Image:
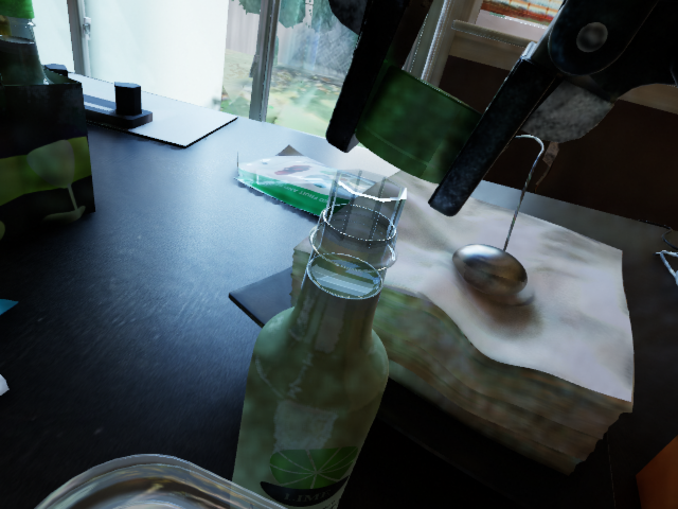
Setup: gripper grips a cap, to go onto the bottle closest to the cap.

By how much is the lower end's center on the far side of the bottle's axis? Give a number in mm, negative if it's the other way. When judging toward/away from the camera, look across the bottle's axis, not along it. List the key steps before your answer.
Lower end at (399, 157), bottle at (370, 184)
Gap along the axis ≈ 8.1 mm
Pushed straight on, it lands at (390, 187)
Its miss has a component of 2.4 px to the far side
Scale that way ≈ 1.3 px/mm
Offset = 2.4 / 1.3 = 1.8 mm
Answer: +1.8
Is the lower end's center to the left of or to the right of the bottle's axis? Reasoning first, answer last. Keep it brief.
Lower end at (399, 157), bottle at (370, 184)
Gap along the axis ≈ 8.1 mm
Pushed straight on, it lands at (390, 187)
Its miss has a component of 20.0 px right
Scale that way ≈ 3.82 px/mm
Offset = 20.0 / 3.82 = 5.2 mm
Answer: right
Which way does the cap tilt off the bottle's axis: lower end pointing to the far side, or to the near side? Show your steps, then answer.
Lower end at (399, 157)
10 mm back along its center line: (420, 120)
If it were straight, that would be at (412, 117)
The difference has a component of 0.6 px to the far side
At about 0.77 px/mm, that's 0.6 / 0.77 = 0.8 mm
Its top leans asin(0.8 / 10) = 5° that way, so its lower end points to the near side
Answer: near side
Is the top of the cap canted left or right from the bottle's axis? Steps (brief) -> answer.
Lower end at (399, 157)
10 mm back along its center line: (420, 120)
If it were straight, that would be at (412, 117)
The difference has a component of 8.9 px right
At about 4.16 px/mm, that's 8.9 / 4.16 = 2.1 mm
Its top leans asin(2.1 / 10) = 12° that way, so its lower end points left
Answer: right
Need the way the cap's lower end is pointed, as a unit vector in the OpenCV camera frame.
[-0.43, 0.79, 0.44]
